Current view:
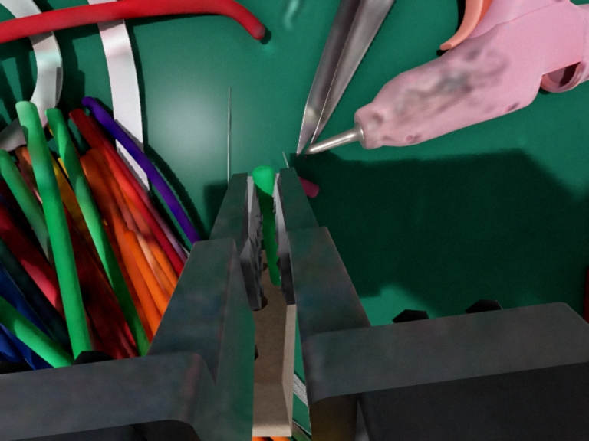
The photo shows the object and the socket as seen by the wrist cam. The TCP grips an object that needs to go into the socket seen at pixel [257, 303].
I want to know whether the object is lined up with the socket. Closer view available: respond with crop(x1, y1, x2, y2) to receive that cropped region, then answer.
crop(220, 200, 350, 330)
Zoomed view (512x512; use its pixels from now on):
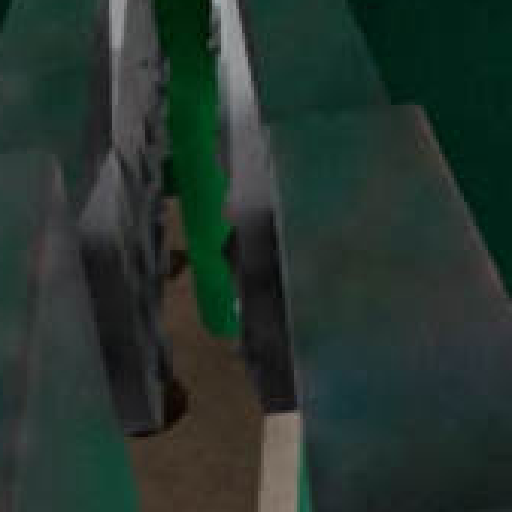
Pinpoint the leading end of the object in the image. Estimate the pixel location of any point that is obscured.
(236, 321)
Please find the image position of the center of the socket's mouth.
(149, 406)
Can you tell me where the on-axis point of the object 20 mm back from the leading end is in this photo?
(209, 150)
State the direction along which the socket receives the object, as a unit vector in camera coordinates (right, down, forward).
[0.07, 0.84, 0.53]
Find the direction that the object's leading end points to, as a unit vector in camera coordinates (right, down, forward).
[0.08, 0.83, 0.55]
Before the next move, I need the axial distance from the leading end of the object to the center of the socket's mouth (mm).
4.6
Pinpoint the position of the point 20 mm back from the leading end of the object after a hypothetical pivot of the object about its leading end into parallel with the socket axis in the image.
(212, 146)
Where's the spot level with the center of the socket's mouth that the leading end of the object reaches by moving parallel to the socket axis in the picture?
(241, 357)
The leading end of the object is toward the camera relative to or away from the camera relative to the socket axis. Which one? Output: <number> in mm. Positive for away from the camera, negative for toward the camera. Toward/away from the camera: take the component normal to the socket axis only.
3.8
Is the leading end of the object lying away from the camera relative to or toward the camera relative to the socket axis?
Away
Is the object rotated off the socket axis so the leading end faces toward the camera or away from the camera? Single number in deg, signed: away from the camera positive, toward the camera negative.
1
